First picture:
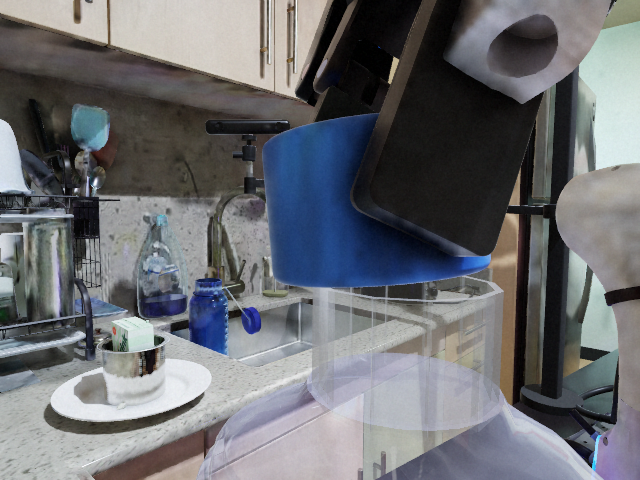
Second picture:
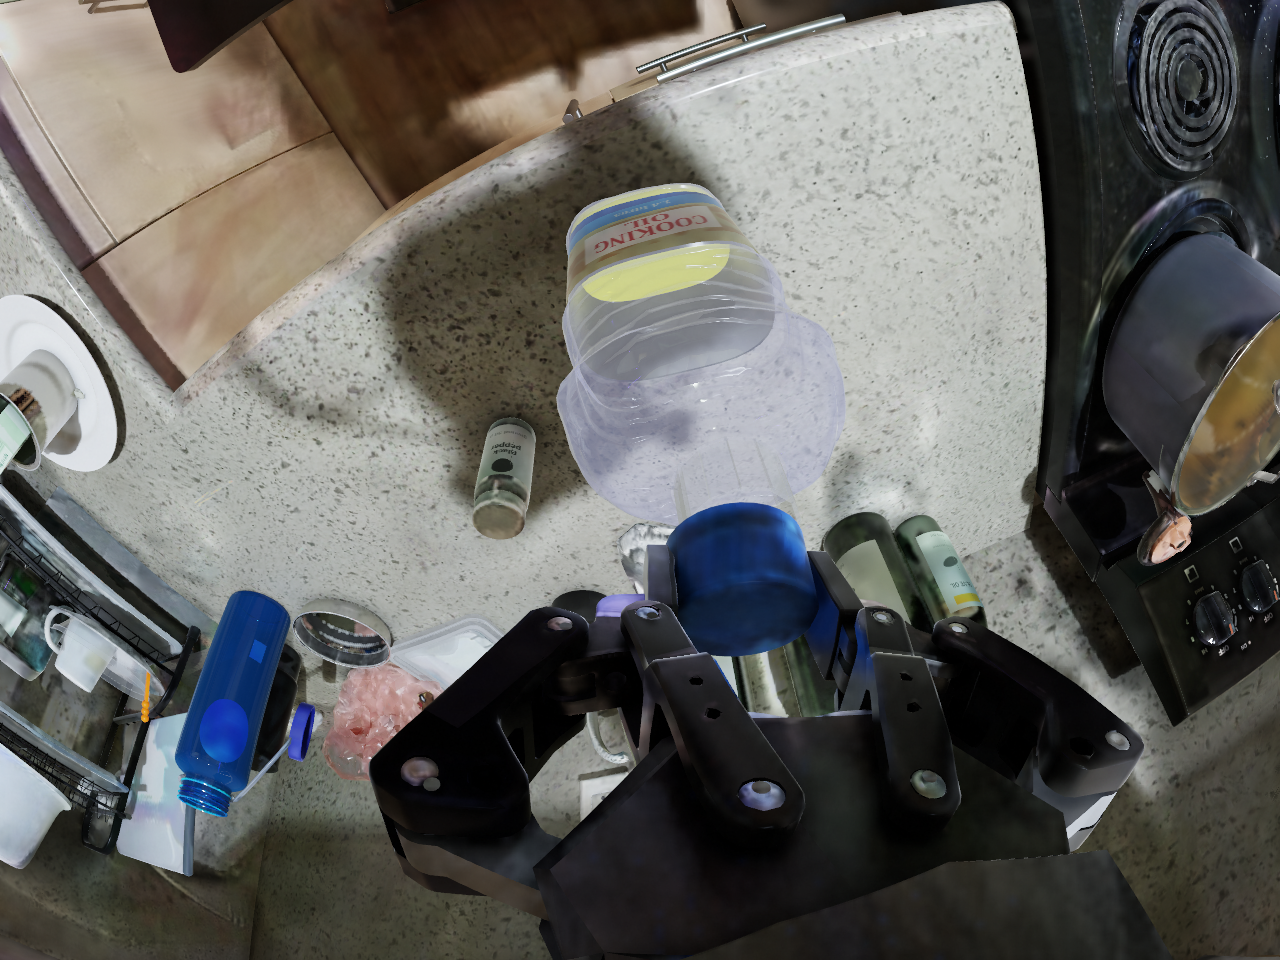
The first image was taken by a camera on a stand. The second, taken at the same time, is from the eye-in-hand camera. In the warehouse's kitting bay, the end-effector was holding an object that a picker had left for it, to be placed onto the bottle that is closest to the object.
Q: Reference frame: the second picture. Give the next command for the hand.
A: Tilt the object's rear end 5° to the right and 3° toward the viewer, pivoting on its leading end. Shift the object 0.36 cm to the right and 0.34 cm toward the viewer. Then slide it straight on.

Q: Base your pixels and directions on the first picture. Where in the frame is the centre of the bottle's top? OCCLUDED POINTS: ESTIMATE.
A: (403, 282)

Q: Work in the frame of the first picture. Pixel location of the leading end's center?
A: (378, 272)

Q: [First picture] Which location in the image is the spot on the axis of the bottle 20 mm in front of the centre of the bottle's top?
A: (406, 180)

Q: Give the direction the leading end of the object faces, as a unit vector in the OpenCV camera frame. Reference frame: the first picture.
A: [0.09, 1.00, 0.04]

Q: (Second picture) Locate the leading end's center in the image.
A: (733, 546)

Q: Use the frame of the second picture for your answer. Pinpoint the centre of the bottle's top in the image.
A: (742, 531)

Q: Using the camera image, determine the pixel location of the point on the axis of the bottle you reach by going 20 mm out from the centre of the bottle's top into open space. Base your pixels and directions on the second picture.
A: (756, 585)

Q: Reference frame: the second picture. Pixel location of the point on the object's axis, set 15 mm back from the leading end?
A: (739, 588)

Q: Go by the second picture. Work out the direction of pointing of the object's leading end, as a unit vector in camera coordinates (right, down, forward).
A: [-0.01, -0.73, 0.69]

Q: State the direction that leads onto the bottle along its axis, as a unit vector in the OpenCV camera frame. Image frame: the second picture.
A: [-0.07, -0.67, 0.74]

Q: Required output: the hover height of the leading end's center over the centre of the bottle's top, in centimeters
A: 0.18

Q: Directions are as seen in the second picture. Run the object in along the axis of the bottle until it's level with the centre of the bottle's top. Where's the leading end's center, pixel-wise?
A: (732, 541)

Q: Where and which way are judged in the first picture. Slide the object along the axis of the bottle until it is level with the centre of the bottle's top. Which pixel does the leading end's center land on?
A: (378, 281)
